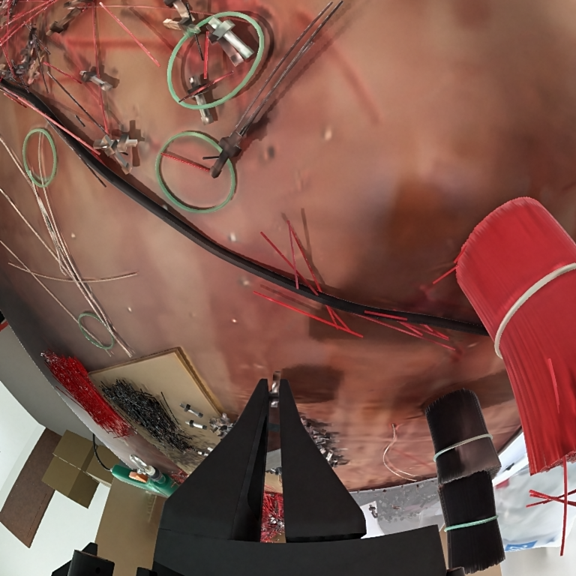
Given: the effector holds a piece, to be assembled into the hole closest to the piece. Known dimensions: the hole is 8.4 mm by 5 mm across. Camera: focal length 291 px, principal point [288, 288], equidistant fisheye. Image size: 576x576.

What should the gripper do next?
Tilt the piece's rear end 18.3 deg toward the camera, pivoting on its leading end. Twist it 6.3 deg clockwise, as seen from its rear end. Then push it straight in.
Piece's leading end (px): [274, 406]
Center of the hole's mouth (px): [271, 427]
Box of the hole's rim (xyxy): [263, 422, 280, 432]
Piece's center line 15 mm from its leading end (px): [276, 381]
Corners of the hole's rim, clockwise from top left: [265, 422], [280, 424], [278, 432], [263, 429]
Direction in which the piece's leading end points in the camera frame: [-0.09, 0.95, 0.29]
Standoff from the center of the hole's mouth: 23.0 mm
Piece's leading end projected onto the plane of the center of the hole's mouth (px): [271, 427]
